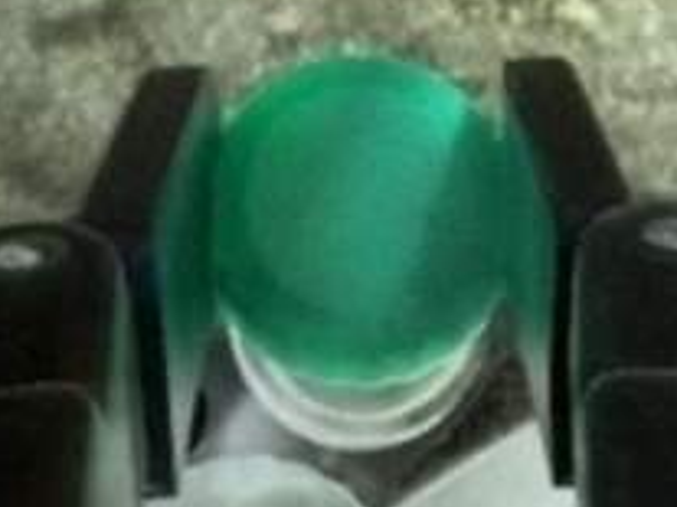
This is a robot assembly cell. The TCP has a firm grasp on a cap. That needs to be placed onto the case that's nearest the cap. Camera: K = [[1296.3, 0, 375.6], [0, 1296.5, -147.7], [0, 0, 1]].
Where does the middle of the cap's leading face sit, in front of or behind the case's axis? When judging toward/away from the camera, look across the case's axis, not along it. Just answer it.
behind
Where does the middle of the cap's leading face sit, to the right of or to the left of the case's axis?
left
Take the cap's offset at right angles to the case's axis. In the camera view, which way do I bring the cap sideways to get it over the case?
To the right
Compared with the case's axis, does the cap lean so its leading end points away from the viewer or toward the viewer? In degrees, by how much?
away, 5°
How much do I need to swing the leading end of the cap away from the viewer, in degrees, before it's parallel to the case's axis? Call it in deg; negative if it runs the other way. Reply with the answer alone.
-5
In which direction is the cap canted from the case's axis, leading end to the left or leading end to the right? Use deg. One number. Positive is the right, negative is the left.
+4
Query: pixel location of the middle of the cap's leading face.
(358, 223)
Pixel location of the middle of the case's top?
(364, 292)
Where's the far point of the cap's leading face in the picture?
(406, 80)
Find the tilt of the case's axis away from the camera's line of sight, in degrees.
17°
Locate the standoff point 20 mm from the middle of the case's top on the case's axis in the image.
(388, 228)
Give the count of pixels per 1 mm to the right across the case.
9.9
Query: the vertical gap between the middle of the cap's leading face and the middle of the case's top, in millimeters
4 mm
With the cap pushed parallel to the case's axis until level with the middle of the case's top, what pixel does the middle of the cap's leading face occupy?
(354, 236)
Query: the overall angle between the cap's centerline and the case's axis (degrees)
7°
